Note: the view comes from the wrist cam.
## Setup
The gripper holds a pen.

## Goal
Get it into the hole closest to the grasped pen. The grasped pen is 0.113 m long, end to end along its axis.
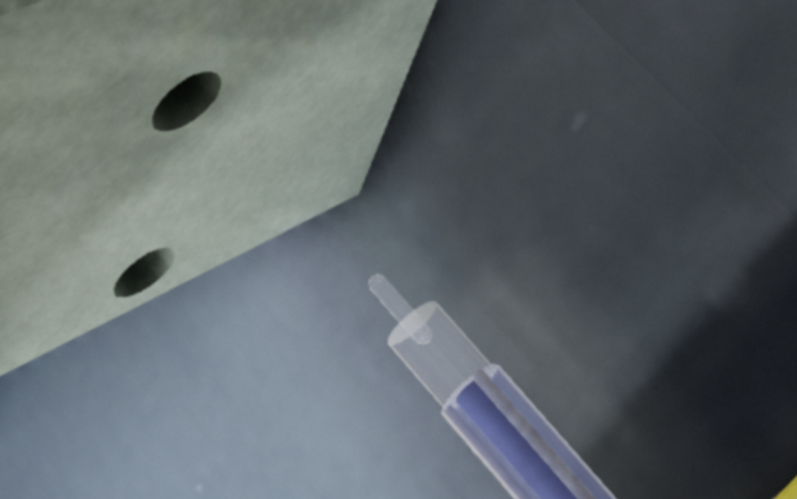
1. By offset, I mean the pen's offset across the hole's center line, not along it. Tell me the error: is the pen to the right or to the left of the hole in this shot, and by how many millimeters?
To the right, 3.4 millimeters
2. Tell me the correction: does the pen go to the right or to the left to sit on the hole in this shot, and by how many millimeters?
To the left, 3.4 millimeters
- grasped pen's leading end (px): [372, 277]
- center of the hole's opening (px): [187, 101]
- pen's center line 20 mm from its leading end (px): [478, 398]
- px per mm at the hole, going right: 8.0
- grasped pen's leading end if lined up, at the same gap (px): [351, 295]
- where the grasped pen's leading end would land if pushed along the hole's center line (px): [207, 84]
